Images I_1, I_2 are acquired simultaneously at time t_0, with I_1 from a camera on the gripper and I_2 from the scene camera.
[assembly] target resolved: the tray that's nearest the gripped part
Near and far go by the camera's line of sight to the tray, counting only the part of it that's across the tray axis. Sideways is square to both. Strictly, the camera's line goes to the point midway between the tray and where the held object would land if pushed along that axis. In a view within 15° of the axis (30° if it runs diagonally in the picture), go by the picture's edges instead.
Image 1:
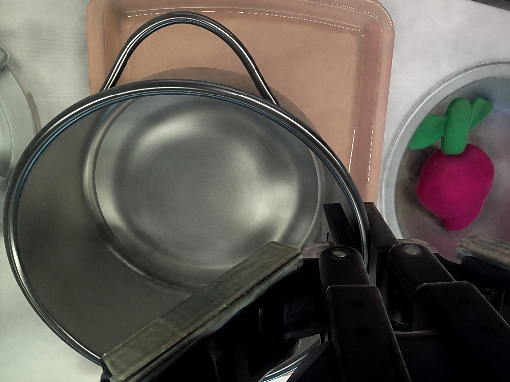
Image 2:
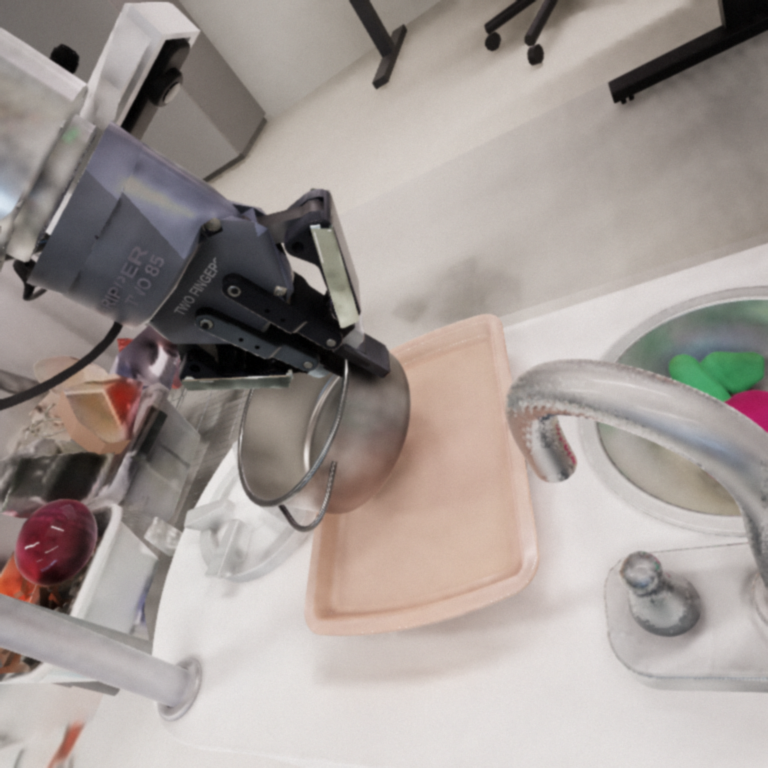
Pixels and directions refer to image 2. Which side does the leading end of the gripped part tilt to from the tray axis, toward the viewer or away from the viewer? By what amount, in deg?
Toward, 1°

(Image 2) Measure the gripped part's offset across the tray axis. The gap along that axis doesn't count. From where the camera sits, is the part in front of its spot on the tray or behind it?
behind

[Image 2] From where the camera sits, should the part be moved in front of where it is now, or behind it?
in front

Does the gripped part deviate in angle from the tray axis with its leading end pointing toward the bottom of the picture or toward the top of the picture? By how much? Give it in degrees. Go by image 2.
Up, 20°

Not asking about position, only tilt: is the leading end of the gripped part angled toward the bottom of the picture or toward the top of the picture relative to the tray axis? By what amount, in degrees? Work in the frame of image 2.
Up, 20°
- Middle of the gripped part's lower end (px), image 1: (206,193)
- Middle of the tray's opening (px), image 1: (248,204)
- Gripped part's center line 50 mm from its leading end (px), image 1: (188,257)
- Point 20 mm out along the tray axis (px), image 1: (258,216)
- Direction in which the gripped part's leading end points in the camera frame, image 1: [0.03, -0.44, 0.90]
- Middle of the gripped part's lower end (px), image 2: (356,430)
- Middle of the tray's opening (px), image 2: (409,454)
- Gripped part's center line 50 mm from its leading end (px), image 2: (293,408)
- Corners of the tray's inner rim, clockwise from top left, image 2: (340,378), (489,313), (528,586), (309,631)
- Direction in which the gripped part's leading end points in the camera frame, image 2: [0.75, 0.32, 0.58]
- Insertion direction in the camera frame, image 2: [0.55, 0.58, 0.60]
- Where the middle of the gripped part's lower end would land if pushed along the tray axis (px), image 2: (377,449)
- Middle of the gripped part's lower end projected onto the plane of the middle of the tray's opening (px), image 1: (199,180)
